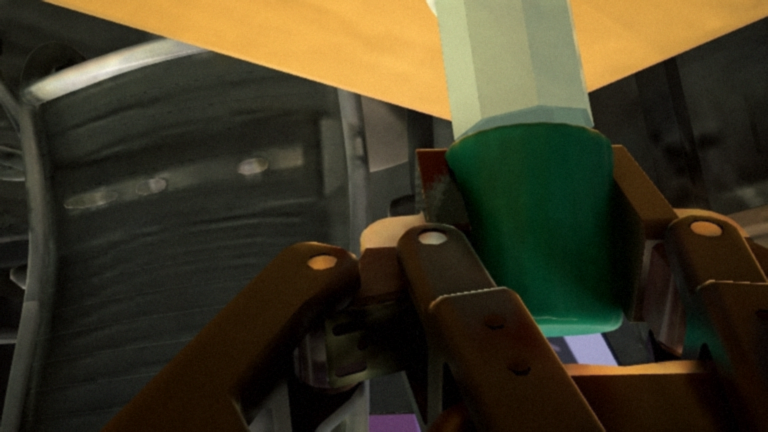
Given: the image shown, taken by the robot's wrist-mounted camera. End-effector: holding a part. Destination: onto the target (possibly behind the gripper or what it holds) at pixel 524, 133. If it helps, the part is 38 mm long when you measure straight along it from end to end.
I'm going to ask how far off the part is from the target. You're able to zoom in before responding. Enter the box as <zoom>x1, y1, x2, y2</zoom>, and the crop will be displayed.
<zoom>370, 70, 680, 380</zoom>
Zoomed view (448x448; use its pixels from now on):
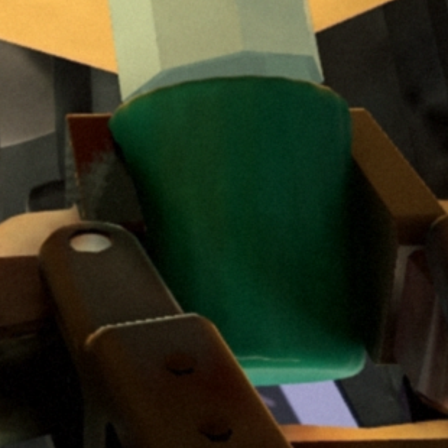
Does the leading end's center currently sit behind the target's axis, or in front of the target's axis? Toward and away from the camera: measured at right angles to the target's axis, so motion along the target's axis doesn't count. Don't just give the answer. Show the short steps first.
Leading end at [226, 112], target at [223, 92]
Gap along the axis ≈ 2.3 mm
Pushed straight on, it lands at [223, 98]
Its miss has a component of 6.1 px away from the viewer
Scale that way ≈ 2.3 px/mm
Offset = 6.1 / 2.3 = 2.7 mm
Answer: behind
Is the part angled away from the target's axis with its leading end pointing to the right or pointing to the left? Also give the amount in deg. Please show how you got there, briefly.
Leading end at [226, 112]
30 mm back along its center line: [236, 318]
If it were straight, that would be at [261, 315]
The difference has a component of 24.5 px to the left
At about 7.33 px/mm, that's 24.5 / 7.33 = 3.3 mm
Its tail end leans asin(3.3 / 30) = 6° that way, so its leading end points to the right
Answer: 6° right
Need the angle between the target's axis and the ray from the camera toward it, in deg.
70
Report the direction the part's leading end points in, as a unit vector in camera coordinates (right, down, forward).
[-0.01, -0.97, 0.23]
